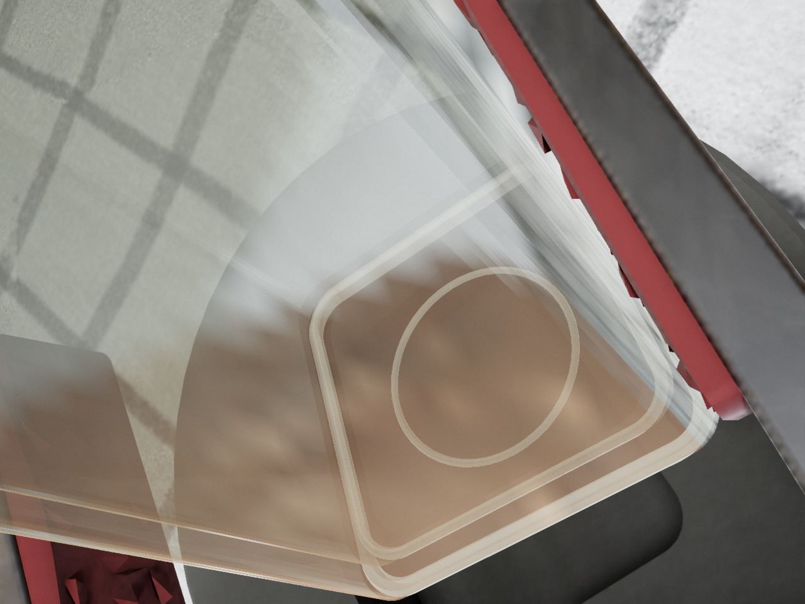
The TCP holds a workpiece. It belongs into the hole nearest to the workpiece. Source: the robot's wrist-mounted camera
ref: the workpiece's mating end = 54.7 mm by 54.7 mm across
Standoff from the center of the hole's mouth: 10.7 mm
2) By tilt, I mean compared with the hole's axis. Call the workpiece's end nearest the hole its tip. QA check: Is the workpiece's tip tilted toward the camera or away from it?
The tip is tilted 4° toward the camera.
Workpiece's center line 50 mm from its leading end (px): (247, 194)
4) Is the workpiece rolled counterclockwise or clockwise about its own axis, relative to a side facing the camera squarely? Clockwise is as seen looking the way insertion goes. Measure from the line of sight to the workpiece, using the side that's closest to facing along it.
Clockwise
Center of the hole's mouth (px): (450, 465)
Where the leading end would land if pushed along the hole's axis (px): (510, 367)
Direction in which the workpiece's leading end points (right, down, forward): [0.55, 0.40, 0.73]
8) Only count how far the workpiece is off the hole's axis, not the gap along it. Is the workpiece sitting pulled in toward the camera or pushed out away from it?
Pulled in toward the camera, 10.7 mm.
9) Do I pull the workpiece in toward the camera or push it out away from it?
Push it out away from the camera, 10.7 mm.
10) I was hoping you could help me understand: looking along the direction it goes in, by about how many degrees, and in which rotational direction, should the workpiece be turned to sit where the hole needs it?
6° counterclockwise
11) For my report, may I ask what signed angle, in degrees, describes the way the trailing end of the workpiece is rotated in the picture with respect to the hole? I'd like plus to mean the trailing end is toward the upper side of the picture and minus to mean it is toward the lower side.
+17°
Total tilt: 18°
